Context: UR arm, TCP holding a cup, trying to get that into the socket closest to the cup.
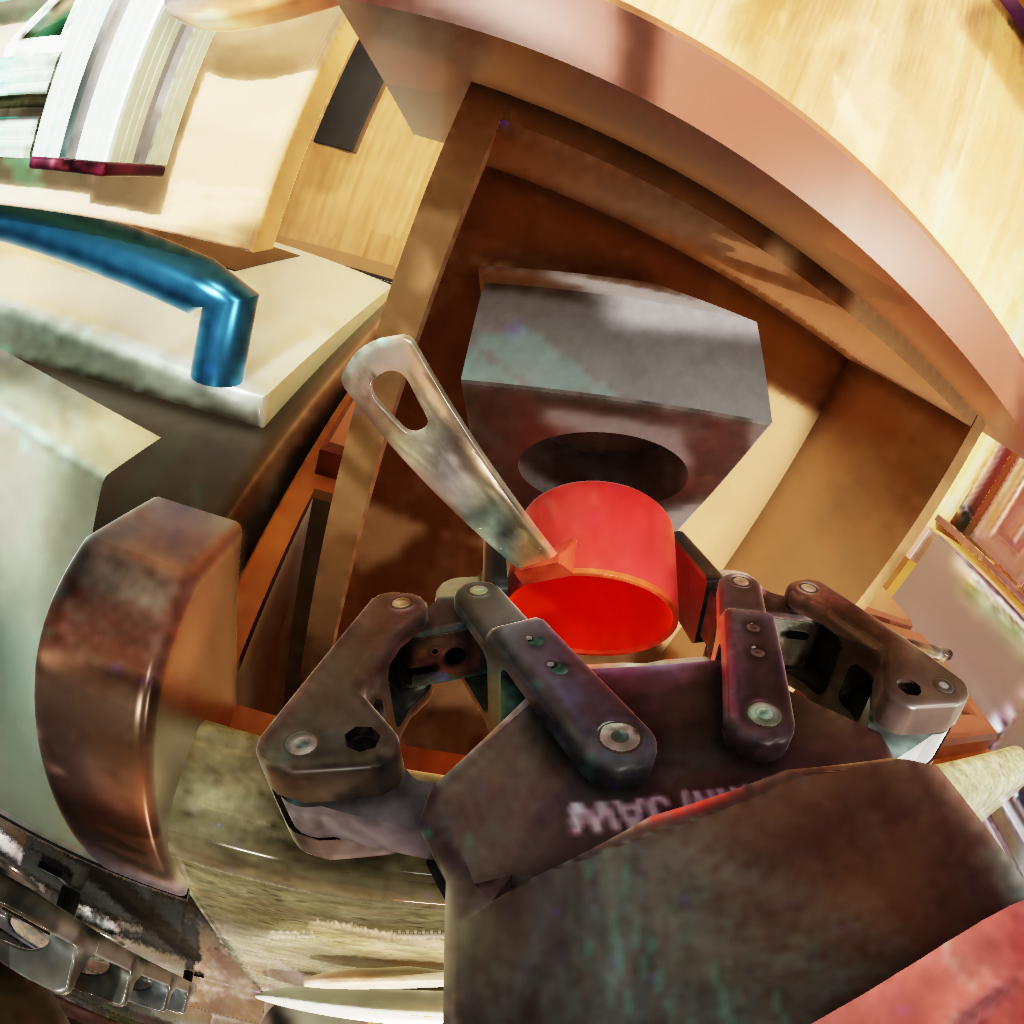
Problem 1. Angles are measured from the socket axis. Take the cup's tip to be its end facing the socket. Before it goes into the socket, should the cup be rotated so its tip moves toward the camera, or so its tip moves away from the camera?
It should be rotated so its tip moves toward the camera.
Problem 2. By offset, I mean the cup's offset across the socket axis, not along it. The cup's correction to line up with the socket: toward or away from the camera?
Toward
